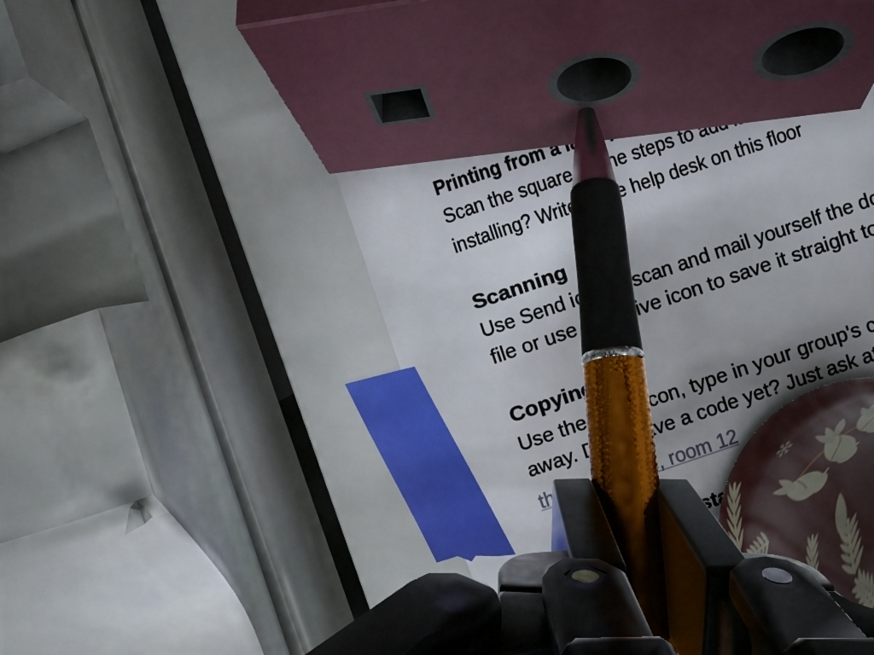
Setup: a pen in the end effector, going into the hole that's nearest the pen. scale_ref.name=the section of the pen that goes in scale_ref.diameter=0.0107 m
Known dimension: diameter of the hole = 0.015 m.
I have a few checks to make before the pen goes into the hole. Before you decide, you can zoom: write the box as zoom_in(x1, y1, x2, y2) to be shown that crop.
zoom_in(410, 0, 720, 310)
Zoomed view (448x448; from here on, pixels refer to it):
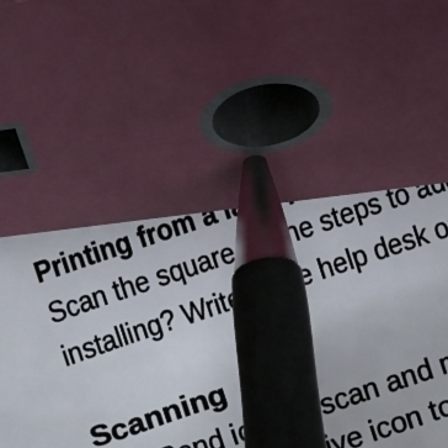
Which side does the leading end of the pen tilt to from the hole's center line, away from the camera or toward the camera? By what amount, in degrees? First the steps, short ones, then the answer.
Leading end at [254, 161]
30 mm back along its center line: [274, 347]
If it were straight, that would be at [273, 345]
The difference has a component of 2.1 px away from the camera
At about 2.86 px/mm, that's 2.1 / 2.86 = 0.7 mm
Its tail end leans asin(0.7 / 30) = 1° that way, so its leading end points toward the camera
Final answer: 1° toward
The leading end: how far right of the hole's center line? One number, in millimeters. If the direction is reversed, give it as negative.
-2.2
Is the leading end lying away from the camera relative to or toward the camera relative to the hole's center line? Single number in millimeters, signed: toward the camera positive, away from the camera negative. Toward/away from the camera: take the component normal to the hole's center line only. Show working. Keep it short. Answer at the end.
Leading end at [254, 161], hole at [265, 116]
Gap along the axis ≈ 0.6 mm
Pushed straight in, it lands at [254, 157]
Its miss has a component of 39.1 px away from the camera
Scale that way ≈ 3.87 px/mm
Offset = 39.1 / 3.87 = 10.1 mm
Final answer: -10.1
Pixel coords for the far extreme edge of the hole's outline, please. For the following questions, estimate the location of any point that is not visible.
[268, 145]
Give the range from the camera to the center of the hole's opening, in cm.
18.4 cm
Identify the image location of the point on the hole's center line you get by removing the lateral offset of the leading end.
[266, 120]
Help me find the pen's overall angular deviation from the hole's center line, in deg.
1
